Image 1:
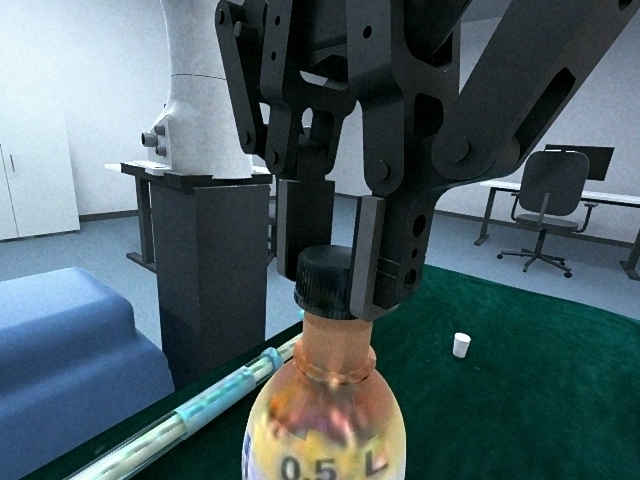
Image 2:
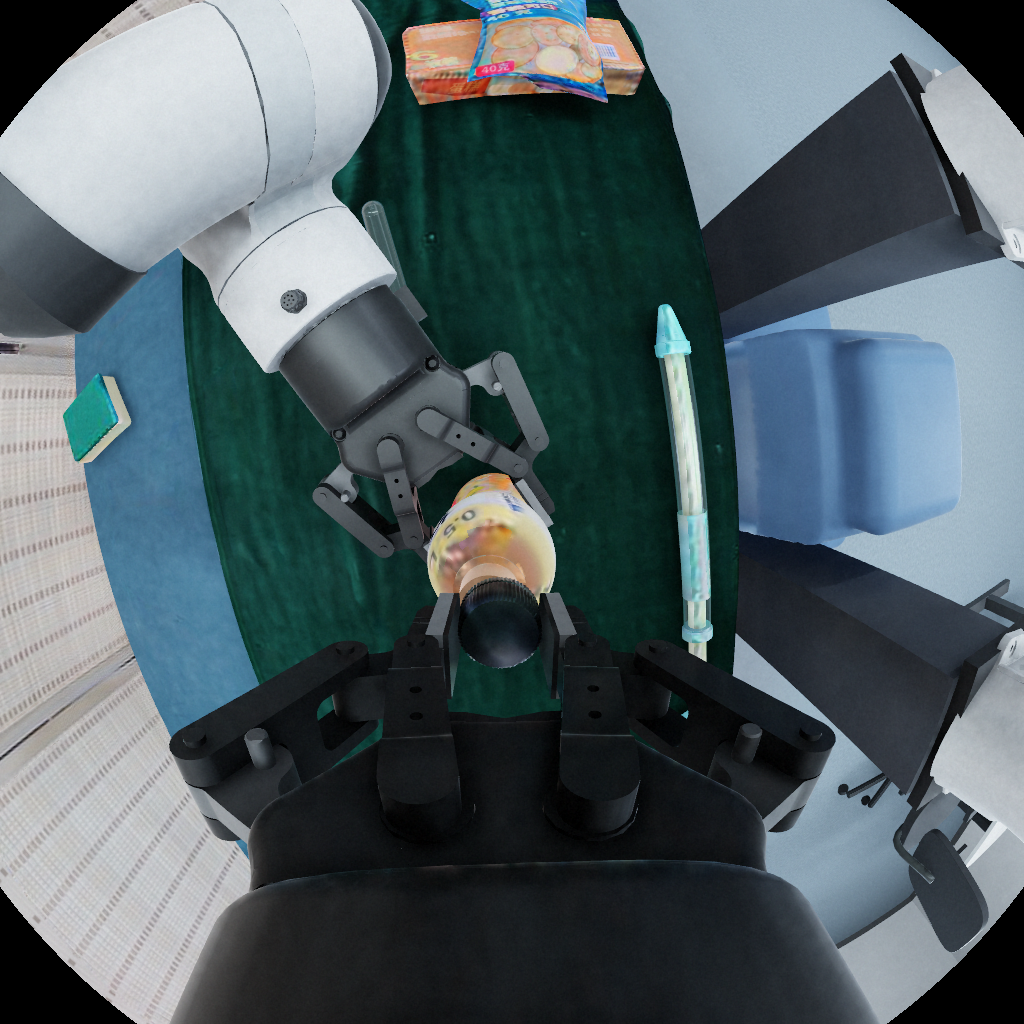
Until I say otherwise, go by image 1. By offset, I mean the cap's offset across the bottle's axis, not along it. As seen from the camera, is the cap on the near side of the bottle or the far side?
far
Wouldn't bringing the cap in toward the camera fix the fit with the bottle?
Yes
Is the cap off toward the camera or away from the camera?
away from the camera
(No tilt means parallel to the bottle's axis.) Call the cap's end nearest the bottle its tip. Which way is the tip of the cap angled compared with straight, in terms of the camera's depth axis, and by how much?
Toward the camera, 2°
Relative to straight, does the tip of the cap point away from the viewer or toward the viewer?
toward
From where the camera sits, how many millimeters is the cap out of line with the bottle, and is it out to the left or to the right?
1.8 mm, to the left
